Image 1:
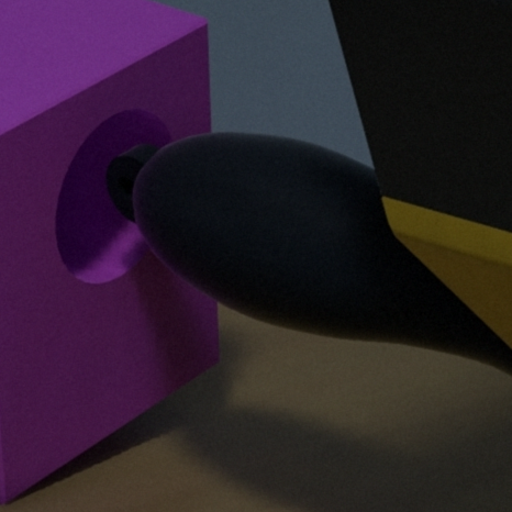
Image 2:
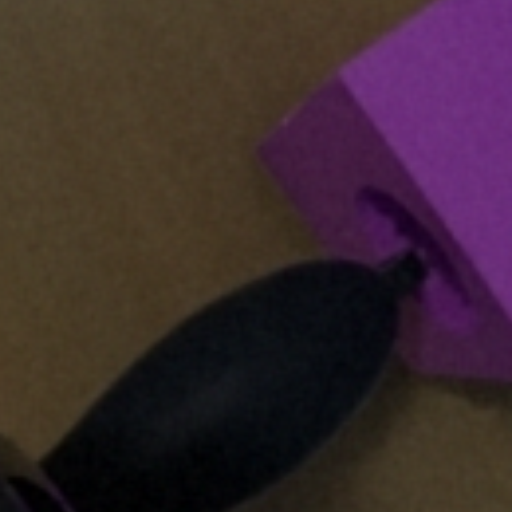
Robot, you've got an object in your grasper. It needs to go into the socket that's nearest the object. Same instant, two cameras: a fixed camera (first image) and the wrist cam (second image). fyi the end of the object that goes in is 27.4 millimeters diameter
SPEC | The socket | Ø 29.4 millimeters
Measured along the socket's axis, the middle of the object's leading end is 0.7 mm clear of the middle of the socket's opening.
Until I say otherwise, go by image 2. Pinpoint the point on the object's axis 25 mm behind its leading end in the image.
(293, 355)
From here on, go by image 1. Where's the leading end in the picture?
(116, 175)
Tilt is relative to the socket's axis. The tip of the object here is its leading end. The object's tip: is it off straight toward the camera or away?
Away, by 2°.
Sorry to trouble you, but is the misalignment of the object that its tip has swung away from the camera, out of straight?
Yes
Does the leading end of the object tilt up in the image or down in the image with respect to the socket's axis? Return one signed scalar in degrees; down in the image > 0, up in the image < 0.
2
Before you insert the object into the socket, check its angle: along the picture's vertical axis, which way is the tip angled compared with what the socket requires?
Down
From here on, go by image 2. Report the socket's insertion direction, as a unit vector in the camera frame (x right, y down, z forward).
[0.80, -0.58, 0.16]
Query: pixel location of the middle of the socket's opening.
(414, 261)
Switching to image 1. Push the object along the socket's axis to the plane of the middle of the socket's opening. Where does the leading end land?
(113, 174)
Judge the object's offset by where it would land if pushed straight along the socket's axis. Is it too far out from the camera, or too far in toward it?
Too far in toward the camera, 3.1 mm.
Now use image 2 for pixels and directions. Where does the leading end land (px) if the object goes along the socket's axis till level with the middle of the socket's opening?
(421, 256)
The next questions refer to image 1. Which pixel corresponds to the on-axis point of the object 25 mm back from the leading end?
(235, 215)
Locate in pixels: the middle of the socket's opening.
(116, 196)
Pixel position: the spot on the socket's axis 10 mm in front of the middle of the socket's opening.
(164, 214)
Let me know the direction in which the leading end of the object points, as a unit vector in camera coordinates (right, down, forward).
[-0.74, -0.26, 0.62]
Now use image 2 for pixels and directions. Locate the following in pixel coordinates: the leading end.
(418, 258)
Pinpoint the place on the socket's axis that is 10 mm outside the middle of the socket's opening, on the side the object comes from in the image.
(366, 298)
